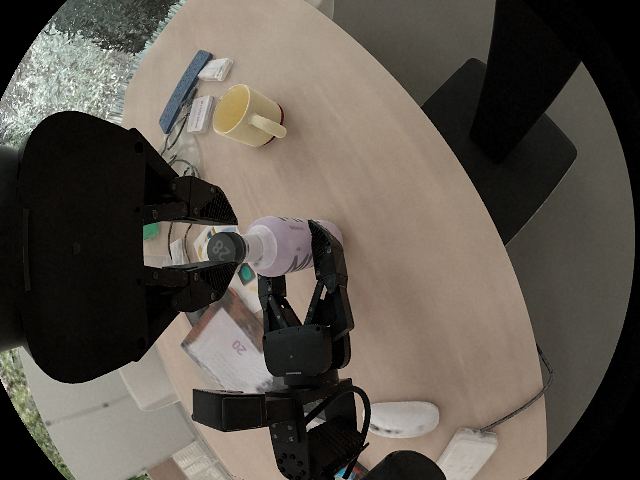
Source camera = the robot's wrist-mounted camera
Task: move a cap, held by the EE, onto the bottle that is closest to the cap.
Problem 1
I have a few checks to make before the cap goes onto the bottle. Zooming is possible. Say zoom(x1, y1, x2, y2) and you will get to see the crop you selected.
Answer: zoom(160, 190, 260, 290)
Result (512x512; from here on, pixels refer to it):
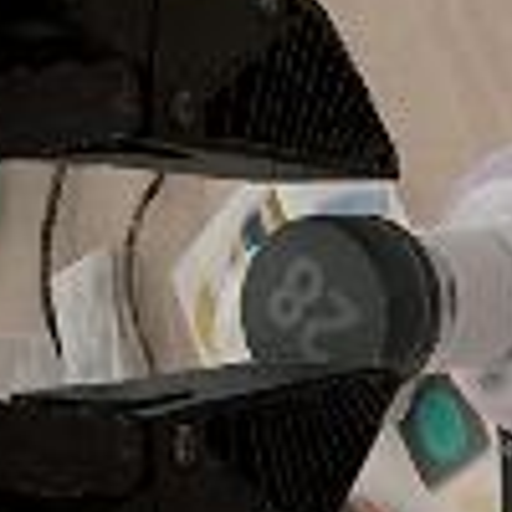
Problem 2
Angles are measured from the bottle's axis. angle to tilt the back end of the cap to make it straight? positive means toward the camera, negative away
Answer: -16°
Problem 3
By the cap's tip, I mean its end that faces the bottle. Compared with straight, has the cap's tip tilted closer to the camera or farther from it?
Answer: Farther from the camera.
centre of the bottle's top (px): (414, 302)
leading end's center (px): (365, 305)
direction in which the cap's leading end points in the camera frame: [0.18, 0.00, 0.98]
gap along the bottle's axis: 11.0 mm
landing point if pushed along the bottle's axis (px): (412, 301)
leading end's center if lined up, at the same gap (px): (367, 305)
